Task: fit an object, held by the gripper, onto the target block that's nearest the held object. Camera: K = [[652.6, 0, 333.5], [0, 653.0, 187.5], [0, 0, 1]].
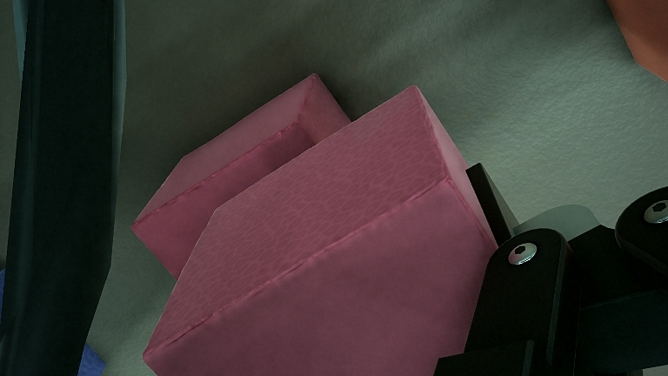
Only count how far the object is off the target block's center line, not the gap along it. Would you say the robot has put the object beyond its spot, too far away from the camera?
No
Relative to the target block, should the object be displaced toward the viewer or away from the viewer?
Away from the viewer
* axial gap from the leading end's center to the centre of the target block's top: 16.2 mm
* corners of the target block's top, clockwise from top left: (127, 227), (297, 118), (417, 287), (253, 373)
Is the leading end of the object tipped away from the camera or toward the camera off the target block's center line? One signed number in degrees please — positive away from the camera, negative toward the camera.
0
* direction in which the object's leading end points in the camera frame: [0.06, -0.40, 0.92]
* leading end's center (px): (374, 238)
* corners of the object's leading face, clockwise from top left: (213, 208), (414, 80), (535, 267), (342, 367)
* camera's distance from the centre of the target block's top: 19.0 cm
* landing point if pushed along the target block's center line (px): (374, 210)
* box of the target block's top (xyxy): [127, 118, 417, 373]
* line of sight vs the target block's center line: 31°
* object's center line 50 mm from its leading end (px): (374, 366)
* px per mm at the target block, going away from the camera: 3.0
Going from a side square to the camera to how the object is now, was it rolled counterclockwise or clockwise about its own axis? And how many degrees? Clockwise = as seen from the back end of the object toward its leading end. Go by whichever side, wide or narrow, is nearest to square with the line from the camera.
counterclockwise, 33°
